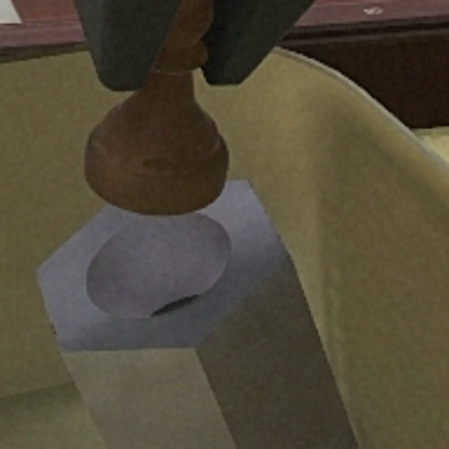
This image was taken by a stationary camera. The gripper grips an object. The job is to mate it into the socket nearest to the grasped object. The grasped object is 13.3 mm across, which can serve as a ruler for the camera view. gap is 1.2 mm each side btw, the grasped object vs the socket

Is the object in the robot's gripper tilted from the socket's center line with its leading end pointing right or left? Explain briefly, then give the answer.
Leading end at (154, 178)
10 mm back along its center line: (164, 83)
If it were straight, that would be at (119, 93)
The difference has a component of 45.0 px right
At about 11.34 px/mm, that's 45.0 / 11.34 = 4.0 mm
Its back end leans asin(4.0 / 10) = 24° that way, so its leading end points left
=> Left

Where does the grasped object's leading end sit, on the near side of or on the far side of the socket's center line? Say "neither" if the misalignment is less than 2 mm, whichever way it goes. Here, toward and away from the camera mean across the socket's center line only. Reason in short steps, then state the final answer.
Leading end at (154, 178), socket at (157, 263)
Gap along the axis ≈ 16.4 mm
Pushed straight in, it lands at (205, 302)
Its miss has a component of 54.8 px to the near side
Scale that way ≈ 6.43 px/mm
Offset = 54.8 / 6.43 = 8.5 mm
=> Near side
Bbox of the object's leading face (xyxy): [83, 140, 225, 218]
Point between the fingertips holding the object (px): (156, 45)
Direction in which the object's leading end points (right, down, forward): [-0.06, 0.80, 0.60]
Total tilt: 23°
